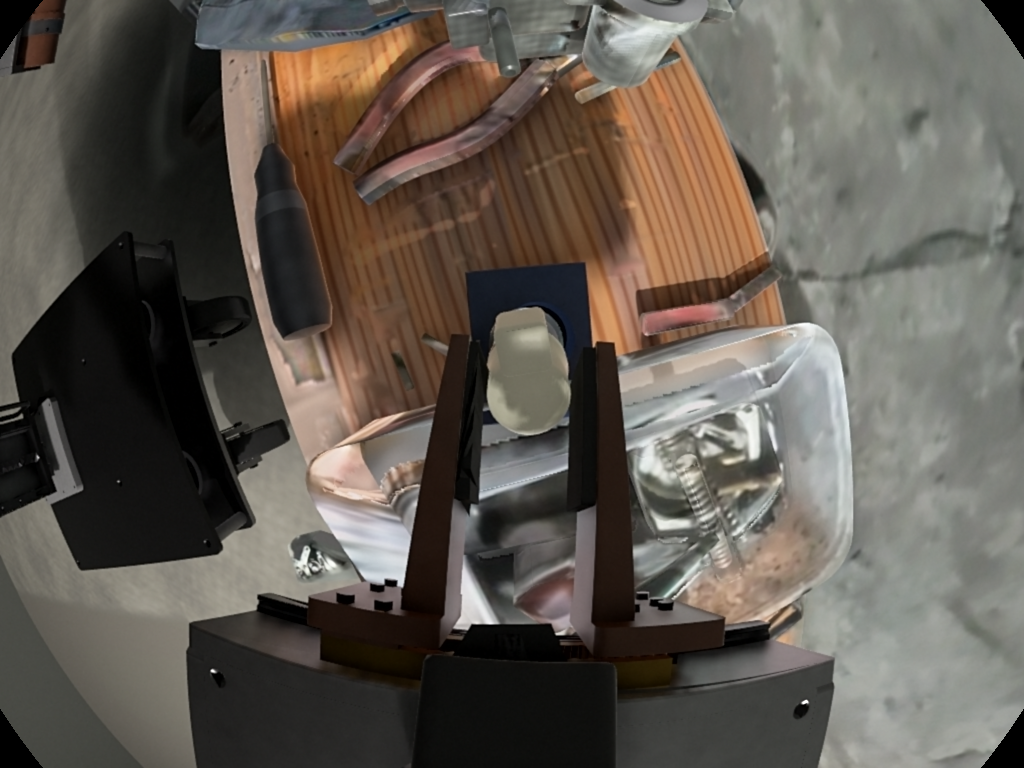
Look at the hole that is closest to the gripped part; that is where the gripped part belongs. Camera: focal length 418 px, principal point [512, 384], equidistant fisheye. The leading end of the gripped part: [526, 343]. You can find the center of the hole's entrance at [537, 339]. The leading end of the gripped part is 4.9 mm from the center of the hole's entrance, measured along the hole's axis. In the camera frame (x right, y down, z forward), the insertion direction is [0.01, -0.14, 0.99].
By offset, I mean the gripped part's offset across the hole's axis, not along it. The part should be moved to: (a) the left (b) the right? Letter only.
b
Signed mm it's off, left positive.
4.0 mm
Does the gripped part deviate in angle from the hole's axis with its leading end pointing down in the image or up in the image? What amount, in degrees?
up, 19°
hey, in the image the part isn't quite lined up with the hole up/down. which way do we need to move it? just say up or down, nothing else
up
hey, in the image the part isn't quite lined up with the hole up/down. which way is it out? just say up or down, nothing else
down
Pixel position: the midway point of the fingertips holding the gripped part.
[530, 364]
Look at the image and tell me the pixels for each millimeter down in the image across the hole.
3.0
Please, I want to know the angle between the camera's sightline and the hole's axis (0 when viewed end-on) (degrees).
4°
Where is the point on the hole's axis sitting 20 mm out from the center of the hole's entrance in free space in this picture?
[541, 341]
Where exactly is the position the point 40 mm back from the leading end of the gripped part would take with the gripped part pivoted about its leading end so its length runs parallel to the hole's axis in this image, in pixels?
[530, 350]
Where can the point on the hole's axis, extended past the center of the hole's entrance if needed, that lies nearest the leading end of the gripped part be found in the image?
[538, 339]
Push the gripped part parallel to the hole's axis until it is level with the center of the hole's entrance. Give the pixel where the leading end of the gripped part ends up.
[525, 342]
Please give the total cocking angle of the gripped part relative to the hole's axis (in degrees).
19°
